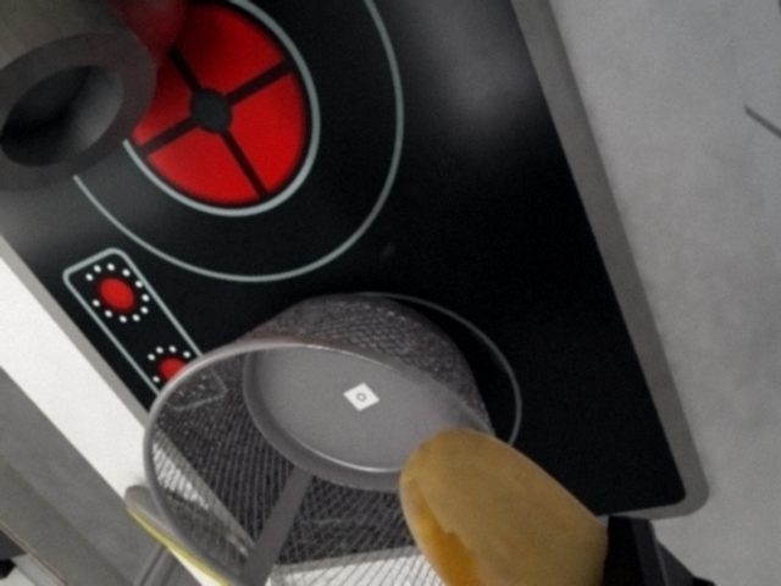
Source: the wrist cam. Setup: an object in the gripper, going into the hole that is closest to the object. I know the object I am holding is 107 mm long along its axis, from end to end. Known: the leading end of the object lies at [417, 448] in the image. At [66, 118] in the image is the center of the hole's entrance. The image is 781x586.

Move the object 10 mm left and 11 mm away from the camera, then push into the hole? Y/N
No. That move goes the wrong way. Tilt the object's tail end 5 degrees left, pivoting on its leading end. Shift the object 10 mm left and 11 mm toward the camera. Then slide it straight in.
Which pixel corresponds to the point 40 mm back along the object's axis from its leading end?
[542, 568]
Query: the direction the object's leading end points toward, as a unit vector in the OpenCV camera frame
[-0.72, -0.69, 0.00]
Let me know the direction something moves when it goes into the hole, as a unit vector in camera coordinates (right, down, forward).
[-0.67, -0.74, 0.04]
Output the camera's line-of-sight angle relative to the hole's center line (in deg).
58 degrees
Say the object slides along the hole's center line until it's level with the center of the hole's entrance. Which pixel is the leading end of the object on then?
[121, 113]
